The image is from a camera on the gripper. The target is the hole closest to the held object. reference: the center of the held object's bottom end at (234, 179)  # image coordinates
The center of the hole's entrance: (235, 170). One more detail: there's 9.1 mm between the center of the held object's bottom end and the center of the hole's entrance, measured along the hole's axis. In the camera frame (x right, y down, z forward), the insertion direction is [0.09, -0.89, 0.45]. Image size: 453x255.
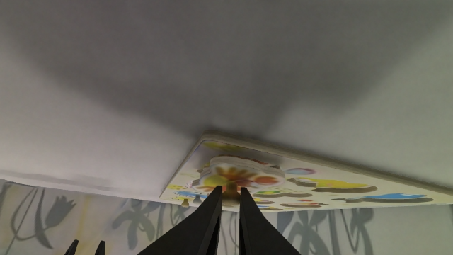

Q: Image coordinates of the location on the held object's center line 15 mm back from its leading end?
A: (232, 204)

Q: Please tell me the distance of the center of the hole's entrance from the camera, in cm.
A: 13.8 cm

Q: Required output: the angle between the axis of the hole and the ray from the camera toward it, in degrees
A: 75°

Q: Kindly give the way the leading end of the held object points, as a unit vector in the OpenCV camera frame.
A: [0.09, -0.82, 0.56]

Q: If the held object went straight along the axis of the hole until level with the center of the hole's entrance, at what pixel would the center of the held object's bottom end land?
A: (235, 164)

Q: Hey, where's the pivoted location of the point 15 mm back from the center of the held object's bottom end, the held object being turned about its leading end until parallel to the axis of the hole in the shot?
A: (232, 205)

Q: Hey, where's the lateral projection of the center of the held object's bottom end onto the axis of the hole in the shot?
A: (234, 183)

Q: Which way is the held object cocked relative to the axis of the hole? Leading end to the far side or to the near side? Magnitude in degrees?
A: far side, 7°

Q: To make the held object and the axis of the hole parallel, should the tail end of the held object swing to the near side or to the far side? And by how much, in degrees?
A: far side, 7°

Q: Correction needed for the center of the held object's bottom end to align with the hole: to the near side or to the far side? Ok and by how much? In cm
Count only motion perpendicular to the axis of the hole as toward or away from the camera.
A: Can't tell exactly from this view: somewhere between 0.8 cm to the far side and 1.9 cm to the far side. I'd look again from closer, or from another side.
